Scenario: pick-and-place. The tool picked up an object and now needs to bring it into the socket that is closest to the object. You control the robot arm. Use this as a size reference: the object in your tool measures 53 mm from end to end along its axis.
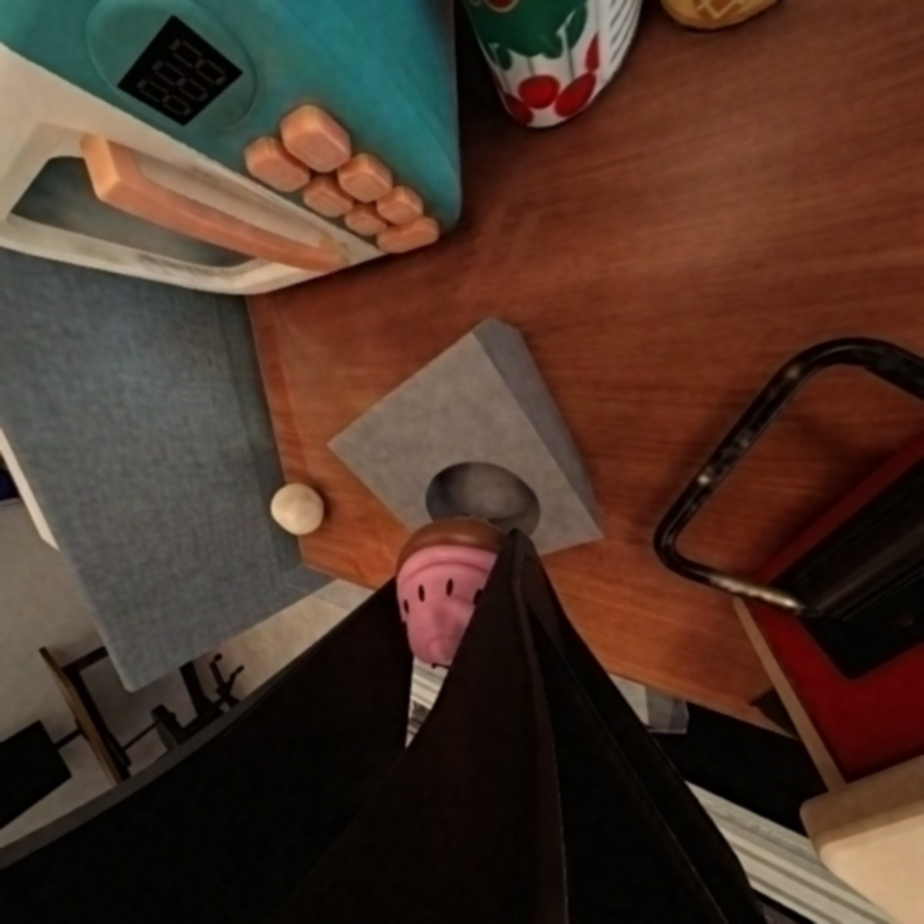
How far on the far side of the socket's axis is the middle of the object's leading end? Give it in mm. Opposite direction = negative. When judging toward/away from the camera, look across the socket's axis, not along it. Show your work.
Leading end at (473, 540), socket at (480, 510)
Gap along the axis ≈ 13.5 mm
Pushed straight in, it lands at (478, 519)
Its miss has a component of 8.9 px farther from the camera
Scale that way ≈ 1.54 px/mm
Offset = 8.9 / 1.54 = 5.8 mm
Answer: 5.8
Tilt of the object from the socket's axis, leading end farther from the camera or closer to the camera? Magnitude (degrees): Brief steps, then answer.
If it were straight, the object would be seen about 49° from end-on
It's seen about 39° from end-on
Its rear end leans 49 - 39 = 10° closer to the camera, so its leading end points farther from the camera
Answer: 10° farther
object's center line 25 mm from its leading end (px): (463, 583)
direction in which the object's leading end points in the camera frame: [0.18, -0.39, 0.90]
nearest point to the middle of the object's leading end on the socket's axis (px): (475, 531)
